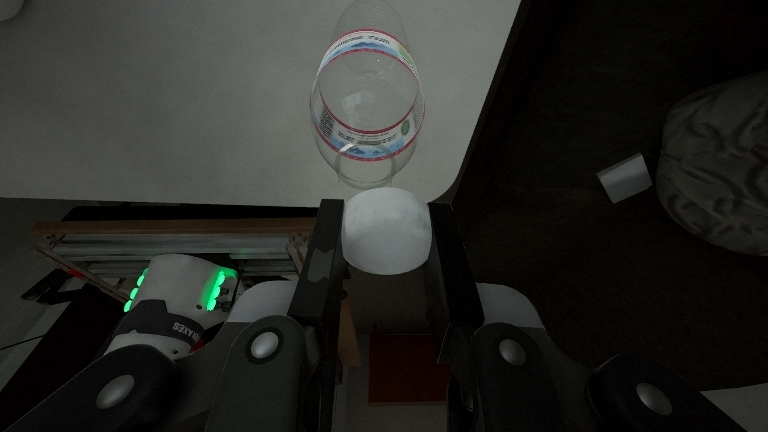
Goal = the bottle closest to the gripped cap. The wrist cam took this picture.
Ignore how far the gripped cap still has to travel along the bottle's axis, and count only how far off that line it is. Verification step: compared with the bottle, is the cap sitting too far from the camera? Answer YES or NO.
NO
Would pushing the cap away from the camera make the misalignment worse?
No
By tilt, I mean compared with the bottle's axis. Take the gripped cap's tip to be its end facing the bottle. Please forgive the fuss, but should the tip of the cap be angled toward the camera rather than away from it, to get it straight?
Yes
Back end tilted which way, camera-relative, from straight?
Toward the camera.
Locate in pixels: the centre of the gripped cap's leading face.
[386, 220]
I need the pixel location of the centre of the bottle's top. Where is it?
[365, 183]
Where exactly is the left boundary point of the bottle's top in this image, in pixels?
[338, 183]
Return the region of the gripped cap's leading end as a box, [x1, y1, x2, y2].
[341, 186, 431, 247]
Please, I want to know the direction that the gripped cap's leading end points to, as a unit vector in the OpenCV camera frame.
[0.01, -0.72, 0.69]
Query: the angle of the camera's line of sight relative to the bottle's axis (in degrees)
42.3
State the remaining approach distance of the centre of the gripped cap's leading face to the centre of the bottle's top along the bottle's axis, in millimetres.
29.9 mm
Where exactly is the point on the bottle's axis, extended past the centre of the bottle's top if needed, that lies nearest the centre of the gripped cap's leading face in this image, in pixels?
[362, 241]
